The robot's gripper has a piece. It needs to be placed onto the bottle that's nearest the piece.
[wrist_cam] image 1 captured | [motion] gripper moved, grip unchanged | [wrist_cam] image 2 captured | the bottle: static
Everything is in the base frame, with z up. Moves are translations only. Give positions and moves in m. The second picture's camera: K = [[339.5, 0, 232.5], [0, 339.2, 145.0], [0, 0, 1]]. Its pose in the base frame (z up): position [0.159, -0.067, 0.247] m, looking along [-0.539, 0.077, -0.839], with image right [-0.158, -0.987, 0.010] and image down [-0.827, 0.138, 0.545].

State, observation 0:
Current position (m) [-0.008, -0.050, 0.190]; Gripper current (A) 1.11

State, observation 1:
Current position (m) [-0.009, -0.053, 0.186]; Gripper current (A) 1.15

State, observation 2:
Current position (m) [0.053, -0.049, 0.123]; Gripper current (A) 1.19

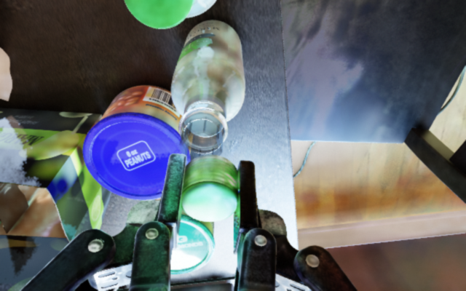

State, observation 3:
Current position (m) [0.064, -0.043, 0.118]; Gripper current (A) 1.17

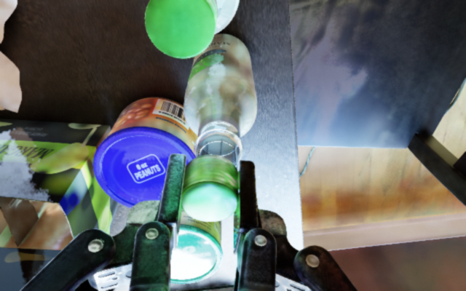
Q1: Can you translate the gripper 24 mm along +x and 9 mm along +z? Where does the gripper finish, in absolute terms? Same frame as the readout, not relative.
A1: [0.088, -0.043, 0.127]
